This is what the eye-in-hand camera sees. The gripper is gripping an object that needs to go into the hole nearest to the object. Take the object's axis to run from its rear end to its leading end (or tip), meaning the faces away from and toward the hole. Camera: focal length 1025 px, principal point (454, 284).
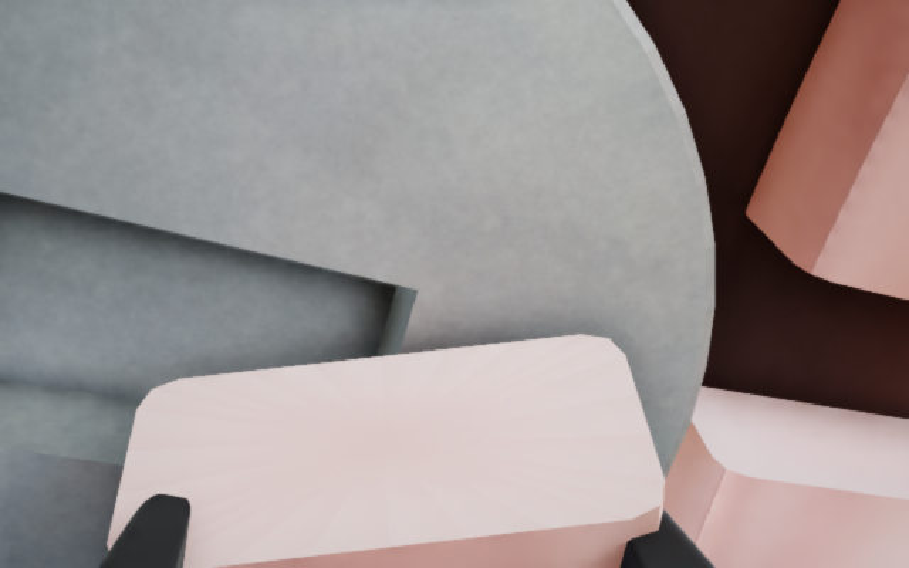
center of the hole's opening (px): (173, 359)
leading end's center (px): (399, 454)
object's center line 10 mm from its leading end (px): (404, 546)
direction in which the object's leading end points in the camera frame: [-0.08, -0.62, 0.78]
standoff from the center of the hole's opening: 0.76 cm
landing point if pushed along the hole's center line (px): (394, 408)
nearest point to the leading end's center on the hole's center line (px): (160, 404)
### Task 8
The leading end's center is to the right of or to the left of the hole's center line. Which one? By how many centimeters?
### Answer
right, 2.08 cm
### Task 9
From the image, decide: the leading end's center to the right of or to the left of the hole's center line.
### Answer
right
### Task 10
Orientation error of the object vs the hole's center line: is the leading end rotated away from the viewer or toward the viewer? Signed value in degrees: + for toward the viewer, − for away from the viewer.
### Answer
13
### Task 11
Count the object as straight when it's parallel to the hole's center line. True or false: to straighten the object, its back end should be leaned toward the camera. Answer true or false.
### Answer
true
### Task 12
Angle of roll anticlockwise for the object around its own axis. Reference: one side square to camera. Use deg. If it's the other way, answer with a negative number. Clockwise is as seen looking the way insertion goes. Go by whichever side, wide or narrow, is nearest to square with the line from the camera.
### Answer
5
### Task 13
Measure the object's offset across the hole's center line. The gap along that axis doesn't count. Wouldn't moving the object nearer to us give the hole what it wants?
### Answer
Yes
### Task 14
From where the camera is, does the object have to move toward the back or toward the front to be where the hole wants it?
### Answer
front
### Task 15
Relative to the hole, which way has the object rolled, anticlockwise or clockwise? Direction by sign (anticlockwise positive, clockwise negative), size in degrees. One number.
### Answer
23
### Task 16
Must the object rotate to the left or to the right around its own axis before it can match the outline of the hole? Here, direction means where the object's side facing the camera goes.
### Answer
right
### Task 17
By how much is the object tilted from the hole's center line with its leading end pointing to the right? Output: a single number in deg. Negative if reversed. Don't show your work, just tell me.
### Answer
-1
